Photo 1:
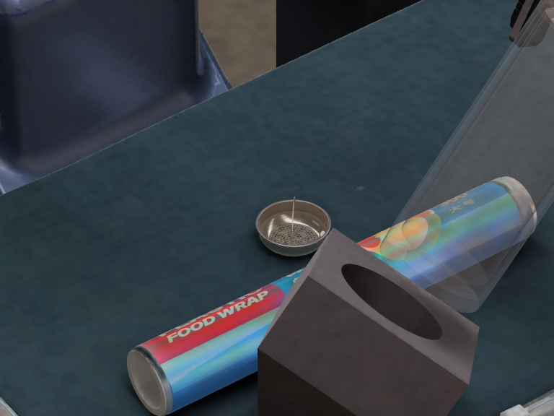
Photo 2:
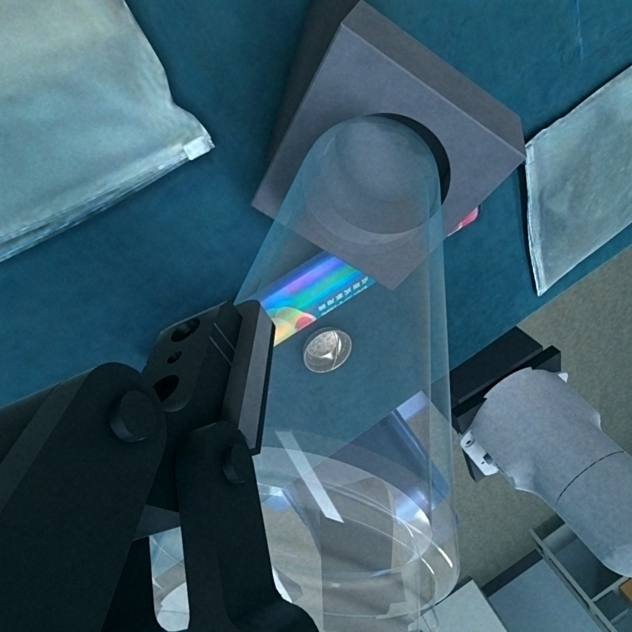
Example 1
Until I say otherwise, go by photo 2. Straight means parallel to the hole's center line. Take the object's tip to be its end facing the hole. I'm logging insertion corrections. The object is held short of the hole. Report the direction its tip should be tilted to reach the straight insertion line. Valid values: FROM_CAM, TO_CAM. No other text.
TO_CAM

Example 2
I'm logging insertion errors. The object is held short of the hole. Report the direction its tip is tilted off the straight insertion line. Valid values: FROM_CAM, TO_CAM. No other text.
FROM_CAM

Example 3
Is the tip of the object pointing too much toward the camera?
No

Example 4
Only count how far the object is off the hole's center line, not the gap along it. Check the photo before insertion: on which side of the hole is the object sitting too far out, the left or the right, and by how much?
The left, 6.1 mm

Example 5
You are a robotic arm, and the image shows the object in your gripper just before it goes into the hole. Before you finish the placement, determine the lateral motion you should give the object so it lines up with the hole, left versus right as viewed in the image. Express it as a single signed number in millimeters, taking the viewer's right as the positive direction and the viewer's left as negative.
+6.1 mm

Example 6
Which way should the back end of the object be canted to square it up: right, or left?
It should be canted left.

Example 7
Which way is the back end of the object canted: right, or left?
It's canted right.

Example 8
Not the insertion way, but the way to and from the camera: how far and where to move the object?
8.4 mm farther from the camera
